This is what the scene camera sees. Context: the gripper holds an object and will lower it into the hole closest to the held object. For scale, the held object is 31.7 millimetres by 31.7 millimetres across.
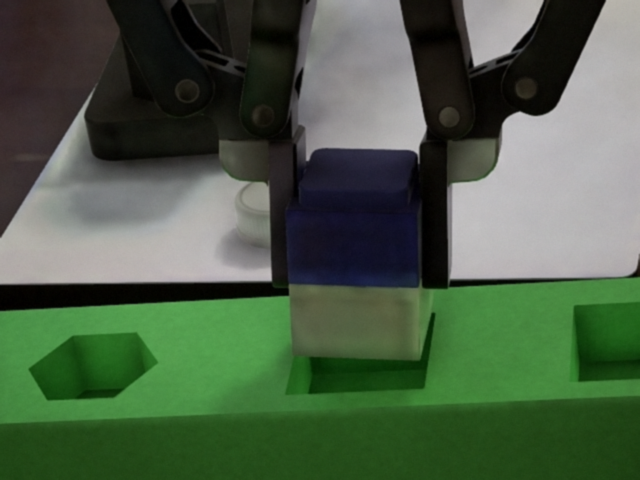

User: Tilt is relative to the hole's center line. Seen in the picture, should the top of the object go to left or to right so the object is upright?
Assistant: left

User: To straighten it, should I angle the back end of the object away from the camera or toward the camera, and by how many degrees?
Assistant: Toward the camera, 5.3 degrees

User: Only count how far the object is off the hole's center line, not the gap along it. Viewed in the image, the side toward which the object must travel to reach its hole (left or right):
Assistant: Left

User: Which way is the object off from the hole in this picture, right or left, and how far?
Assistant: Right, 1.5 mm

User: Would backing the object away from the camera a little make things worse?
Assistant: Yes

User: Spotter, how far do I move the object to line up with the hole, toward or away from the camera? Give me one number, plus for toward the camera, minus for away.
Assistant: +1.8 mm

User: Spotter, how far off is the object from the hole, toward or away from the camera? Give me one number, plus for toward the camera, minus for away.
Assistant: -1.8 mm

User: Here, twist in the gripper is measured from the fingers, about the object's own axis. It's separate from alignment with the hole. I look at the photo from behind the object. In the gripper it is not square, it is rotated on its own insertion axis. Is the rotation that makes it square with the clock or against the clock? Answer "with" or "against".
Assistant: against

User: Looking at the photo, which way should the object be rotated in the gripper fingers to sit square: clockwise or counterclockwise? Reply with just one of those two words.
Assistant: counterclockwise
